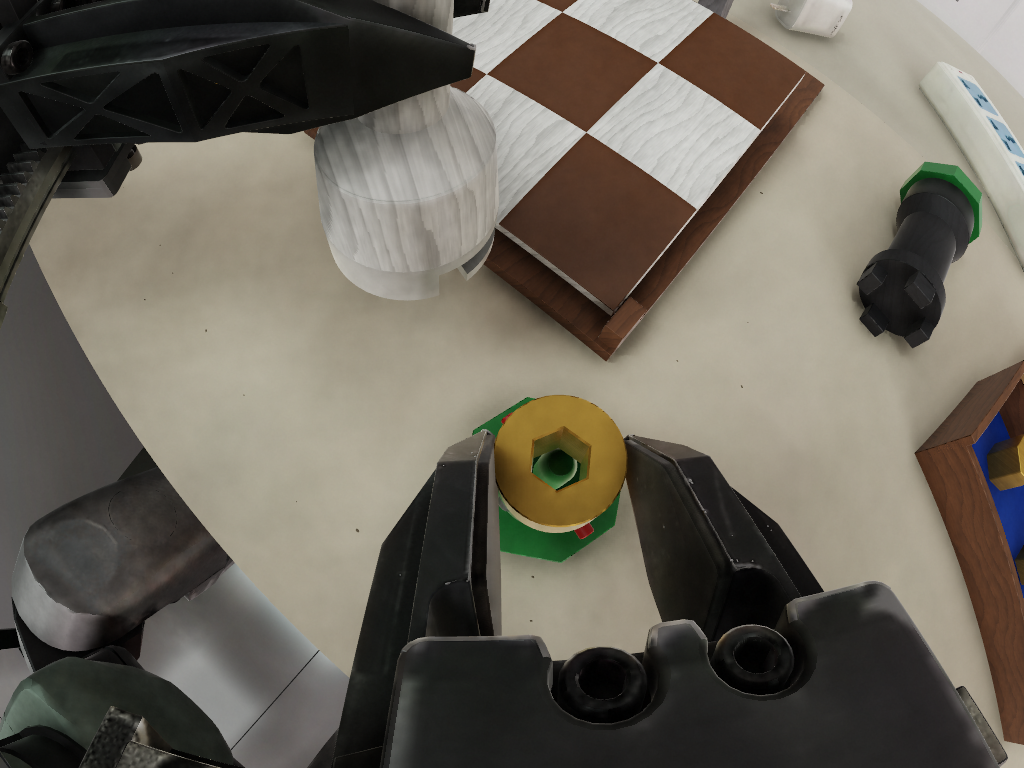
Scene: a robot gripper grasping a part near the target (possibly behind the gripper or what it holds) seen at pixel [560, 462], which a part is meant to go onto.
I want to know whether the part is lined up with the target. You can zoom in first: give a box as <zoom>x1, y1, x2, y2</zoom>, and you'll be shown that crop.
<zoom>480, 390, 670, 580</zoom>
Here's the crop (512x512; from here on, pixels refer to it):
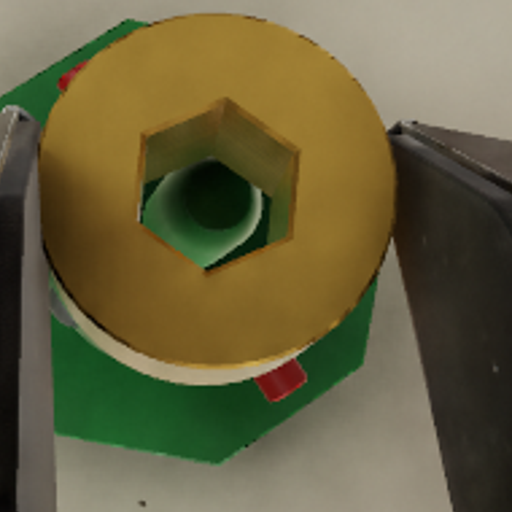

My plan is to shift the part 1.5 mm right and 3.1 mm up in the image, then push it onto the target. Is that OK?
No. Swing the part's tail end 6° right and 2° down in the image, pivoting on its leading end. Then make that move, and guide it straight on.
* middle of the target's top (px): (216, 196)
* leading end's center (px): (203, 228)
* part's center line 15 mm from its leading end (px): (214, 191)
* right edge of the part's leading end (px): (359, 224)
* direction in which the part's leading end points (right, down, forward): [0.03, 0.35, 0.94]
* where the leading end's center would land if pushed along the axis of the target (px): (199, 232)
